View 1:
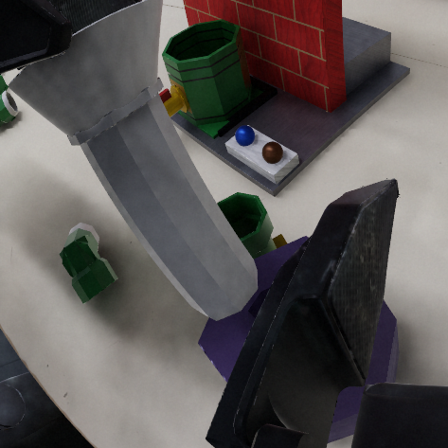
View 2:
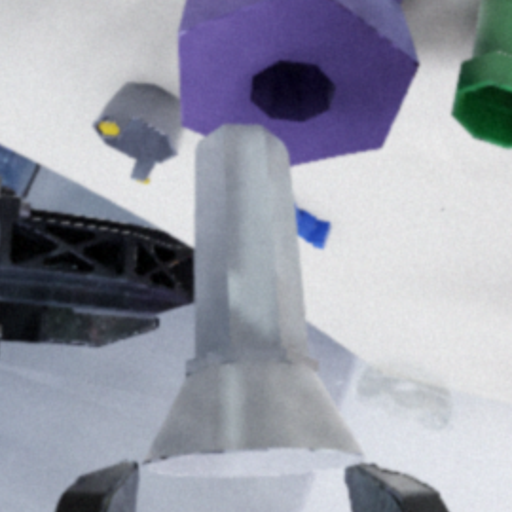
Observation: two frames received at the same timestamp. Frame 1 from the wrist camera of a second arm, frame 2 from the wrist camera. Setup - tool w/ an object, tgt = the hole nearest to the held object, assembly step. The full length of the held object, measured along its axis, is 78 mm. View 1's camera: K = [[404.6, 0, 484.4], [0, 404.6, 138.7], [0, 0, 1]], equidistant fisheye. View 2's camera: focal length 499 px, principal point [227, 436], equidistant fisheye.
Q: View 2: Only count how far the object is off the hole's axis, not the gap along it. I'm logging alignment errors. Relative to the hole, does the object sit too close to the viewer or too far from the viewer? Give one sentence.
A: It sits too close to the viewer.
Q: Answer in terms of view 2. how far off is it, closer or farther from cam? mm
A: closer, 2.5 mm
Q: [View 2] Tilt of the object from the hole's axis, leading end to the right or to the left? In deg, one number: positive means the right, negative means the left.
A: -5
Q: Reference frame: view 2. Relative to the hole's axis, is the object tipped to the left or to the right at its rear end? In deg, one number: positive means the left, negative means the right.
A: -5
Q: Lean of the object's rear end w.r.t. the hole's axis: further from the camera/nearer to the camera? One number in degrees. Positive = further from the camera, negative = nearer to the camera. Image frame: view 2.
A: 1
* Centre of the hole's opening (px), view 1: [274, 309]
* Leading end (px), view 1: [229, 292]
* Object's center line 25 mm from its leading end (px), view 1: [181, 227]
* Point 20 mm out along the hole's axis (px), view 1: [244, 275]
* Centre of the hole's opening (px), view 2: [292, 92]
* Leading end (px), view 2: [239, 151]
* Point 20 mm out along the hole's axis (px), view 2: [293, 139]
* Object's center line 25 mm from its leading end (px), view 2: [244, 231]
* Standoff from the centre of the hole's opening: 27.8 mm
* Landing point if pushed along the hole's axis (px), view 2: [244, 84]
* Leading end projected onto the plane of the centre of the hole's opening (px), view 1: [277, 340]
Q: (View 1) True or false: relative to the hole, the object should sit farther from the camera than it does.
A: True
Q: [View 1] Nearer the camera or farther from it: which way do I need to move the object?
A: Farther from it.
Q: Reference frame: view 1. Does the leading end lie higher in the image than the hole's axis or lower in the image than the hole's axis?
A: Lower
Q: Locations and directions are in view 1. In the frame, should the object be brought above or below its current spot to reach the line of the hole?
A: Above
